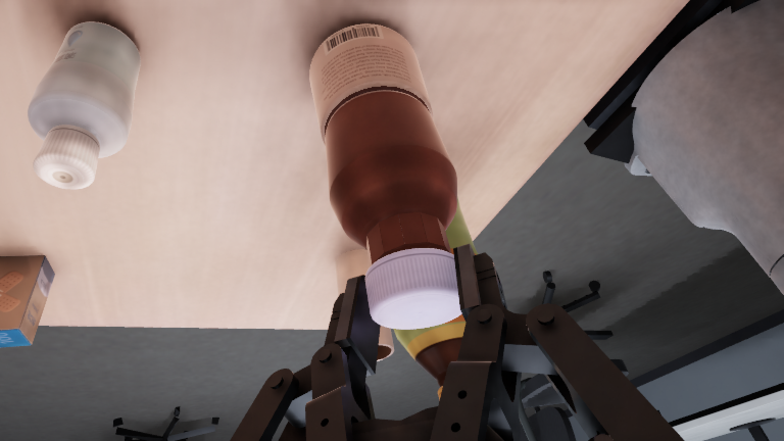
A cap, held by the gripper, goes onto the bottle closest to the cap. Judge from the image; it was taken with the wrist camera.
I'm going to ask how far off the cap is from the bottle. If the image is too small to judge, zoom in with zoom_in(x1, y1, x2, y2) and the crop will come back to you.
zoom_in(340, 200, 490, 350)
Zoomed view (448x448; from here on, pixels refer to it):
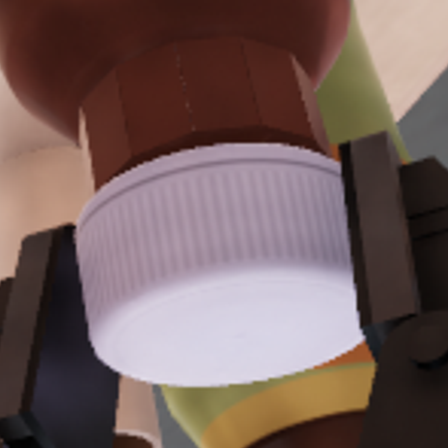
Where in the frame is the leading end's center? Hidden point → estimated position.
(218, 212)
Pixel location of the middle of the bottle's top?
(214, 197)
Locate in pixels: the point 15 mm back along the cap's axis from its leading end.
(233, 309)
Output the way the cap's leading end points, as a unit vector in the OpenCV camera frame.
[-0.11, -0.83, 0.55]
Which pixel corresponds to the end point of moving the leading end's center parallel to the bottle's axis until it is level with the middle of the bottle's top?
(215, 197)
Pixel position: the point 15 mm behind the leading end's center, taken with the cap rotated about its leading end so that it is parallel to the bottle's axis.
(239, 306)
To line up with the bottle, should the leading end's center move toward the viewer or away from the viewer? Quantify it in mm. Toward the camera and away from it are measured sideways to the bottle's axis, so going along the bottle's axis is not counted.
toward, 0.2 mm
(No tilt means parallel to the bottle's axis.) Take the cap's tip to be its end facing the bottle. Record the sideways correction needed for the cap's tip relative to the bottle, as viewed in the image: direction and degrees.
Left, 4°
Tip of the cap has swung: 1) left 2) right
2
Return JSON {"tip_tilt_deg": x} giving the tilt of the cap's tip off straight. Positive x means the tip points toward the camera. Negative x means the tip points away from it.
{"tip_tilt_deg": 3}
